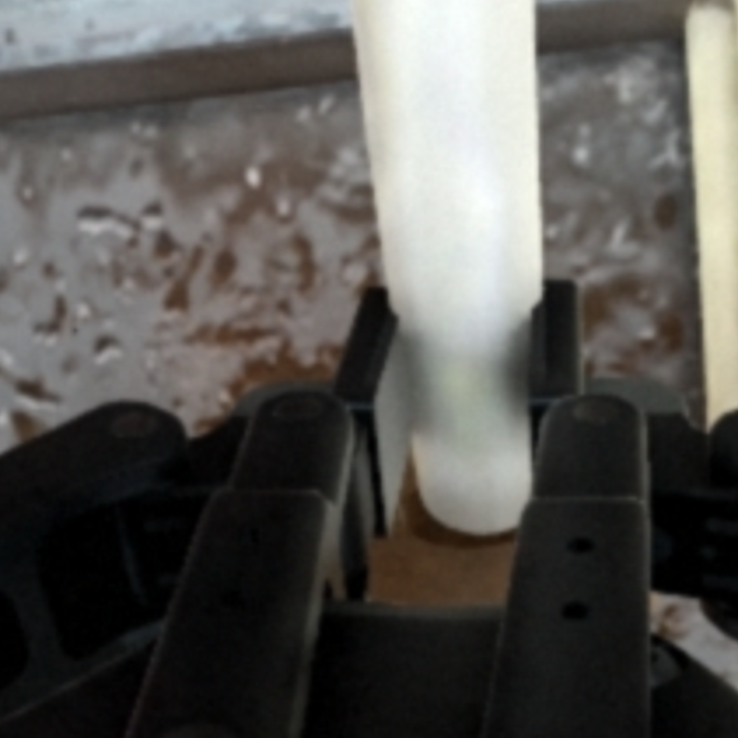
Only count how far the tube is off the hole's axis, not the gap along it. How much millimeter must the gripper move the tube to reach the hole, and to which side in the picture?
1.9 mm to the left
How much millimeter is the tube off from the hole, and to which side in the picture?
1.9 mm to the right
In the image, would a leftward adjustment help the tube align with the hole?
Yes
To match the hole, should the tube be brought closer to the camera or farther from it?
Farther
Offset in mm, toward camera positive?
5.4 mm
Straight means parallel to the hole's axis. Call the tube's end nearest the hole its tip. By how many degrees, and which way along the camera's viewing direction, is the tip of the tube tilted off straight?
22° away from the camera
